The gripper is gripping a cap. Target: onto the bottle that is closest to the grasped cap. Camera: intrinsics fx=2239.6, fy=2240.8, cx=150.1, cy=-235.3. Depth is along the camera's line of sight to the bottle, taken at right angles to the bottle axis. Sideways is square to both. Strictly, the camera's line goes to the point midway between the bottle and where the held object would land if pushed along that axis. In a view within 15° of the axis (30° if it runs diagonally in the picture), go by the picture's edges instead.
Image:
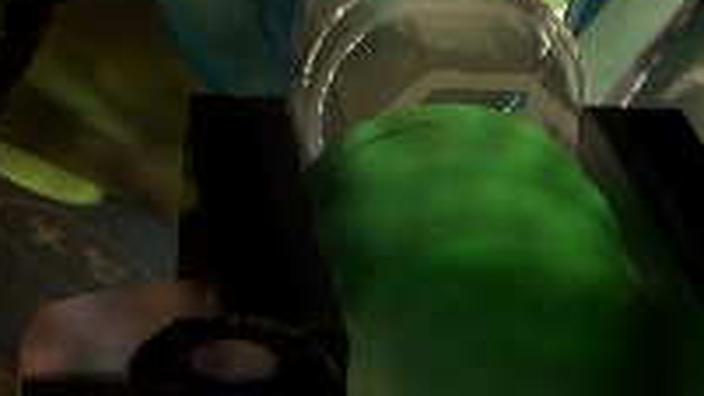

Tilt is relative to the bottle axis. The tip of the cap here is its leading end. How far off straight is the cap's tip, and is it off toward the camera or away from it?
5°, toward the camera
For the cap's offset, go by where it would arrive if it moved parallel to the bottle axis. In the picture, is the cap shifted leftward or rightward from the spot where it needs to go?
It's shifted leftward.
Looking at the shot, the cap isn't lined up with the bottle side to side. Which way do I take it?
Right
